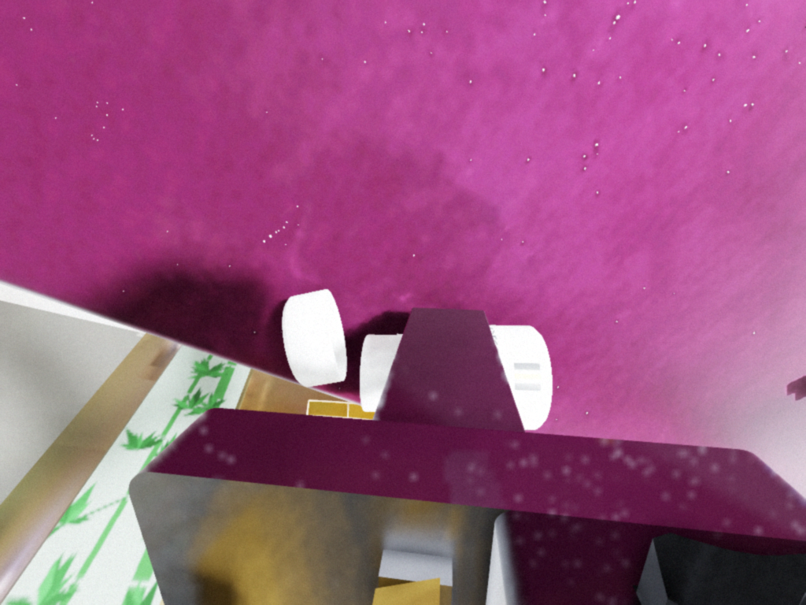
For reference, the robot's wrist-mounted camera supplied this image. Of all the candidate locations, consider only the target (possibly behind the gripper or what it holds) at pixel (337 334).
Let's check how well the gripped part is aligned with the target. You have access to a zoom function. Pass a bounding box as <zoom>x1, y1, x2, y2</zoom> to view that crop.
<zoom>270, 180, 610, 520</zoom>
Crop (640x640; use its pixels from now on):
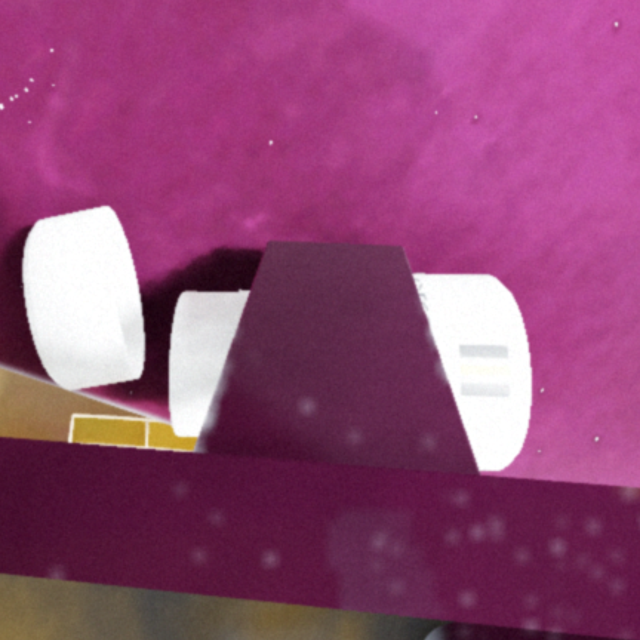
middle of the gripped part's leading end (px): (180,362)
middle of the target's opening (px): (126,290)
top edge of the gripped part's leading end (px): (182,291)
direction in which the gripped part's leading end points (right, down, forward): [-1.00, -0.01, 0.05]
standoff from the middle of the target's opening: 6.8 mm
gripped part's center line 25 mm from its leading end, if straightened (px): (314,336)
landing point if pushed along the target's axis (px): (144,369)
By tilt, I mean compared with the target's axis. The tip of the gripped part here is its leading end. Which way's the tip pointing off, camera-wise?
Away from the camera.
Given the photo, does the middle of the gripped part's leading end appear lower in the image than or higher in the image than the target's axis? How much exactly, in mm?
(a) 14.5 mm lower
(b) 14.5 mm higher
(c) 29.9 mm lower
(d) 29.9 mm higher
a
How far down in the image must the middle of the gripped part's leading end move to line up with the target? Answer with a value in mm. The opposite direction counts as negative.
-14.5
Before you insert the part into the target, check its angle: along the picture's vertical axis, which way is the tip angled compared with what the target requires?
Up
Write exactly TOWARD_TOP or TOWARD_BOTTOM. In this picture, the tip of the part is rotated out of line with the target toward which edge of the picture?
TOWARD_TOP
